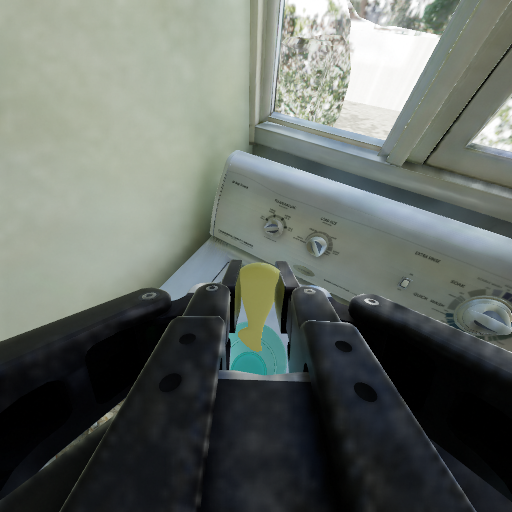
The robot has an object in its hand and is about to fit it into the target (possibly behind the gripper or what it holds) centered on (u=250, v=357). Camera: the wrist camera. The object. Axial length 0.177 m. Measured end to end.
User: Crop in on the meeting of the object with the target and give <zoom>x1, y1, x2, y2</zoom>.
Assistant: <zoom>190, 300, 330, 440</zoom>
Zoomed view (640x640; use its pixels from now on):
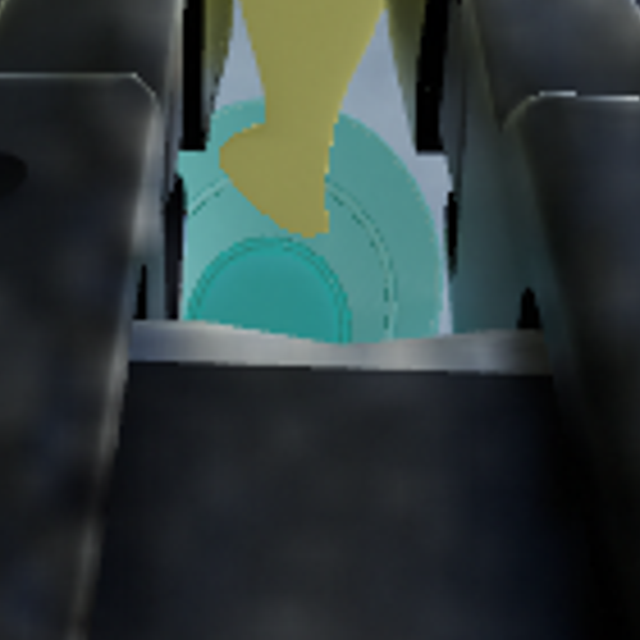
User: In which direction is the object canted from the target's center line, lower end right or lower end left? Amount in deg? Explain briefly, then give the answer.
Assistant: Lower end at [305, 234]
50 mm back along its center line: [312, 182]
If it were straight, that would be at [316, 184]
The difference has a component of 4.2 px left
At about 4.7 px/mm, that's 4.2 / 4.7 = 0.9 mm
Its back end leans asin(0.9 / 50) = 1° that way, so its lower end points right
Answer: right, 1°
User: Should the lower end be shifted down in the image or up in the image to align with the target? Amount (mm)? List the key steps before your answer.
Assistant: Lower end at [305, 234], target at [277, 263]
Gap along the axis ≈ 5.3 mm
Pushed straight in, it lands at [304, 239]
Its miss has a component of 24.2 px up in the image
Scale that way ≈ 4.25 px/mm
Offset = 24.2 / 4.25 = 5.7 mm
Answer: down, 5.7 mm
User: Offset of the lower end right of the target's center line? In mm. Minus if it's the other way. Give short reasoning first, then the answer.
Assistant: Lower end at [305, 234], target at [277, 263]
Gap along the axis ≈ 5.3 mm
Pushed straight in, it lands at [304, 239]
Its miss has a component of 26.7 px right
Scale that way ≈ 3.84 px/mm
Offset = 26.7 / 3.84 = 7.0 mm
Answer: 7.0
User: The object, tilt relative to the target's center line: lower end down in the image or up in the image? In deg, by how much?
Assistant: 0°
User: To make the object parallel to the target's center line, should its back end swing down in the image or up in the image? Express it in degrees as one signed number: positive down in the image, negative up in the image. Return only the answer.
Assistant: 0
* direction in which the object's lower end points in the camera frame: [-0.03, 0.61, 0.79]
